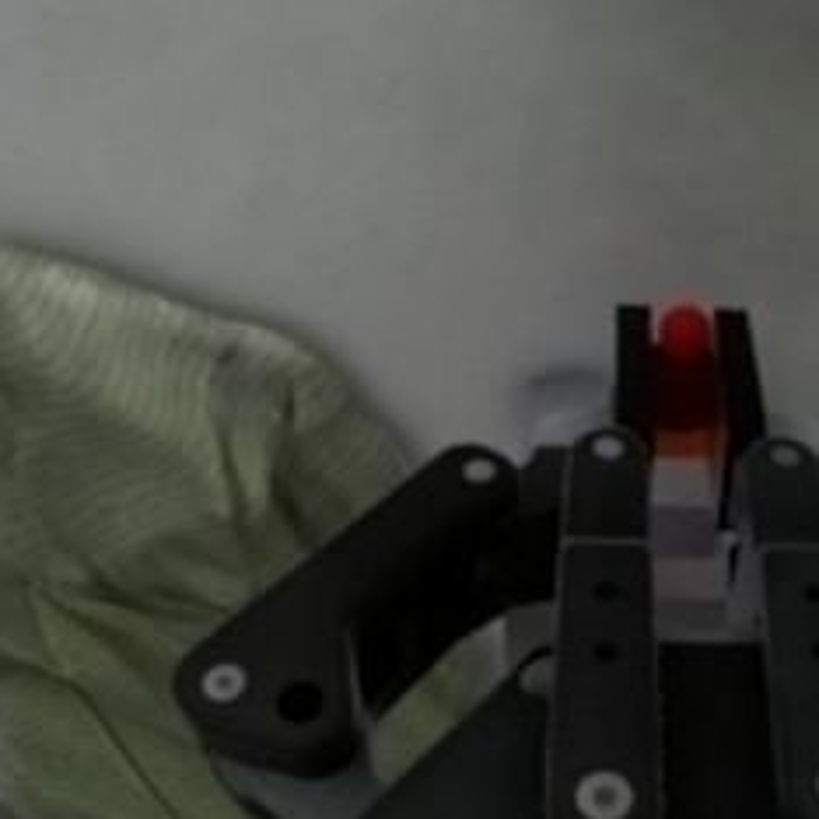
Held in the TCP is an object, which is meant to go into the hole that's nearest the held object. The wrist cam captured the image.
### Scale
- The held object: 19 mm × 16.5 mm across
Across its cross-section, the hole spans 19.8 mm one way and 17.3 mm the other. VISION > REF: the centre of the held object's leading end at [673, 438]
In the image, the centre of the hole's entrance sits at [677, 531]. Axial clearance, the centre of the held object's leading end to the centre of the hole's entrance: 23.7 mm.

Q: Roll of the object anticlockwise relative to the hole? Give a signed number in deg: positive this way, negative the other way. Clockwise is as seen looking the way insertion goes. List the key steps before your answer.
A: Across its leading end, its midline runs from [627, 437] to [718, 438]
Matched to the hole, that would run from [627, 436] to [719, 439]
So it's rolled about 0°
Answer: 0

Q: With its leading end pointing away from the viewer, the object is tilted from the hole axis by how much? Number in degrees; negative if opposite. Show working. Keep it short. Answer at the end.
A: If it were straight, the object would be seen about 55° from end-on
It's seen about 49° from end-on
Its rear end leans 55 - 49 = 6° toward the viewer, so its leading end points away from the viewer
Answer: 6

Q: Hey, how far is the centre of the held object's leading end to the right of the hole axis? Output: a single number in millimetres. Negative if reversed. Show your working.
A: Leading end at [673, 438], hole at [677, 531]
Gap along the axis ≈ 23.7 mm
Pushed straight in, it lands at [664, 529]
Its miss has a component of 13.5 px to the left
Scale that way ≈ 4.76 px/mm
Offset = 13.5 / 4.76 = 2.8 mm
Answer: -2.8

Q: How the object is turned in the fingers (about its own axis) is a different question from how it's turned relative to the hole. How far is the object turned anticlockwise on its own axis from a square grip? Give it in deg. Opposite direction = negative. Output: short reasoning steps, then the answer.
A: Across its leading end, its midline runs from [627, 437] to [718, 438]
Square in the fingers, that would run from [627, 436] to [719, 439]
So it's rolled about 2° anticlockwise
Answer: 2

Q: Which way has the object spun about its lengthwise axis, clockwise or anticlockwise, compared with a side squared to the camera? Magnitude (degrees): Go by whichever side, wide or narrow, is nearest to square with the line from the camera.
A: Anticlockwise, 7°

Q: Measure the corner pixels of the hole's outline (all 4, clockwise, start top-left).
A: [629, 504], [720, 506], [728, 559], [631, 557]

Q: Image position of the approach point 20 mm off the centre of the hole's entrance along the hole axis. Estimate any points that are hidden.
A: [686, 455]

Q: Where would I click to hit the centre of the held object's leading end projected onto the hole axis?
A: [687, 440]

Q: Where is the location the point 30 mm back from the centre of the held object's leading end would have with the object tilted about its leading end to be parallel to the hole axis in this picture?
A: [686, 301]
